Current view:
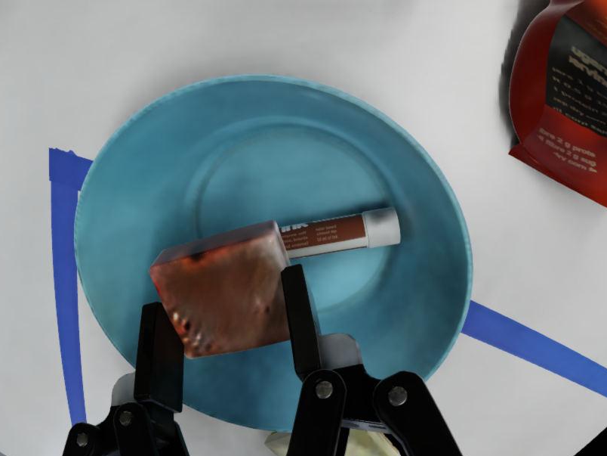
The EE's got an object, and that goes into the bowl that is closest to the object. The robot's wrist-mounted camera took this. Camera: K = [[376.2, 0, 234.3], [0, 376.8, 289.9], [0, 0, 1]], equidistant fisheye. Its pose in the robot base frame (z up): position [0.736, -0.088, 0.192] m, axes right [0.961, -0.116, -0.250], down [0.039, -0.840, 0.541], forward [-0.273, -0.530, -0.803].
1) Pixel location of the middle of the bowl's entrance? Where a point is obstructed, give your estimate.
(257, 302)

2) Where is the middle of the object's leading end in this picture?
(230, 284)

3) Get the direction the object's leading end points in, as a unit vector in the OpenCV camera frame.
[0.15, -0.56, 0.81]

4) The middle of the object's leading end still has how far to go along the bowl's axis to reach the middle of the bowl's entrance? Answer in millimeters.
6.3 mm

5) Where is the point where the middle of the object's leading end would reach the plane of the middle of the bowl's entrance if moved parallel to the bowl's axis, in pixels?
(234, 275)

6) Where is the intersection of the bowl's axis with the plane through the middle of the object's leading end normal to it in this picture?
(254, 311)

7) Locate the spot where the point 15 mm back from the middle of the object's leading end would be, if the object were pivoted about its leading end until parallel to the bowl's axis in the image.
(219, 306)

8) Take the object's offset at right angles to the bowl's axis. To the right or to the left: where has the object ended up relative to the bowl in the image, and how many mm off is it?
To the left, 12.9 mm

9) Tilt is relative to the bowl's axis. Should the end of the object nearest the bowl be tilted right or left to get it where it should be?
right

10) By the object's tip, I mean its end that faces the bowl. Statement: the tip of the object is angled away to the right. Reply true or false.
false

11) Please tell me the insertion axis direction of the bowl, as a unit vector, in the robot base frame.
[0.00, 0.00, -1.00]

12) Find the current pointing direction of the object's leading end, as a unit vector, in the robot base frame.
[-0.10, 0.03, -0.99]

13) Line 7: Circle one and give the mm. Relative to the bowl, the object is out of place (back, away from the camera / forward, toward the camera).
Forward, toward the camera, 8.0 mm

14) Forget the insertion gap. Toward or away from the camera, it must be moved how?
Away from the camera

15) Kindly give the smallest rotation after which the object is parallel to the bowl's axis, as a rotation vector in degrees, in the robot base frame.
[-1, -6, 0]

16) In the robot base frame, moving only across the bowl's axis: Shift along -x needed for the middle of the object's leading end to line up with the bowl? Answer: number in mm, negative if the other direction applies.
-8.4
